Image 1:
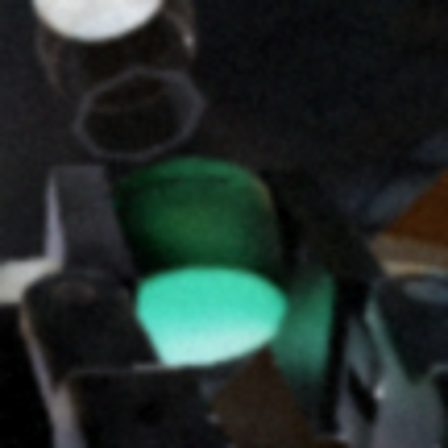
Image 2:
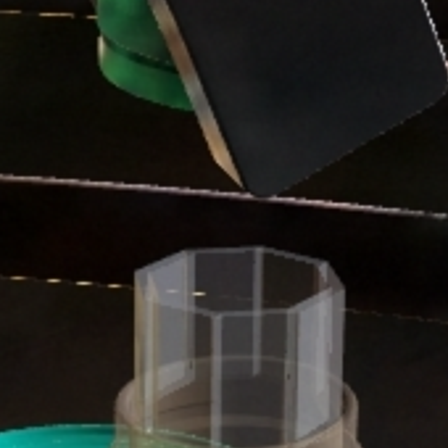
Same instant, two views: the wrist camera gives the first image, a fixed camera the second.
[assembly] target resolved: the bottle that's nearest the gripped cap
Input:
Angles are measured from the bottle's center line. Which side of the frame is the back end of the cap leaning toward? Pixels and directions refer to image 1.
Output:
Left

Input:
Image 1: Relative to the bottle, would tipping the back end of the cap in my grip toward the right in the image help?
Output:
Yes

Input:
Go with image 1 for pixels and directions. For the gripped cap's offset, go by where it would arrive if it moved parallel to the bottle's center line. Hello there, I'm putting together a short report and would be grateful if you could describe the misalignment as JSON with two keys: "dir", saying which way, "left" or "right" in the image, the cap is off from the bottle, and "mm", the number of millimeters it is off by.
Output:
{"dir": "right", "mm": 2.1}
